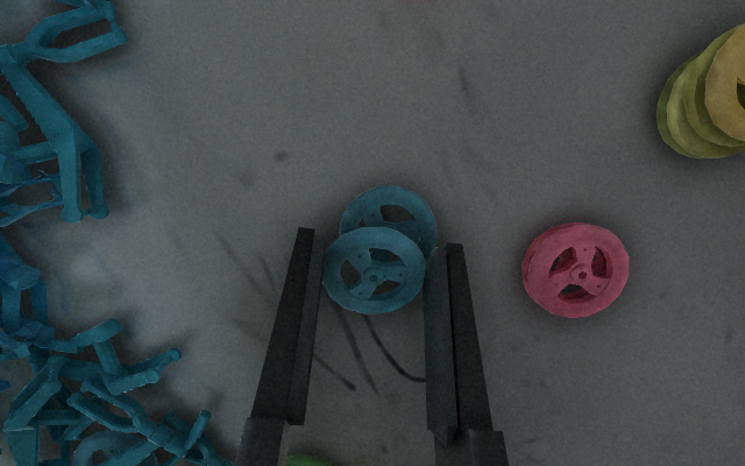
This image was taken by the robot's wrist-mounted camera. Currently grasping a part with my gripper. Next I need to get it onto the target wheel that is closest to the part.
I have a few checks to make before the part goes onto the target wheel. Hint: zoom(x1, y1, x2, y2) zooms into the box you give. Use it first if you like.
zoom(200, 130, 420, 350)
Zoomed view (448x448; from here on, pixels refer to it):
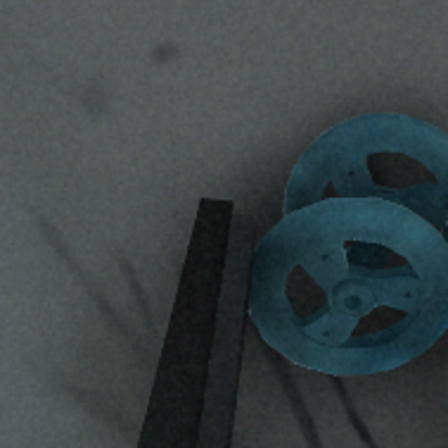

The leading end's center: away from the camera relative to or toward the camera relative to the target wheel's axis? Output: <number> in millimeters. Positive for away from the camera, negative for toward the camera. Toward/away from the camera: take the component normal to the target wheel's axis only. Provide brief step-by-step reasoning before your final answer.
Leading end at [351, 280], target wheel at [384, 216]
Gap along the axis ≈ 6.6 mm
Pushed straight on, it lands at [351, 265]
Its miss has a component of 45.1 px away from the camera
Scale that way ≈ 6.27 px/mm
Offset = 45.1 / 6.27 = 7.2 mm
Answer: 7.2

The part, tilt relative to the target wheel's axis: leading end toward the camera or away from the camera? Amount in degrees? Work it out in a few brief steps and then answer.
Leading end at [351, 280]
10 mm back along its center line: [354, 326]
If it were straight, that would be at [352, 307]
The difference has a component of 20.9 px away from the camera
At about 7.0 px/mm, that's 20.9 / 7.0 = 3.0 mm
Its rear end leans asin(3.0 / 10) = 17° that way, so its leading end points toward the camera
Answer: Toward, 17°
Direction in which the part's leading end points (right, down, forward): [-0.03, -0.53, 0.85]
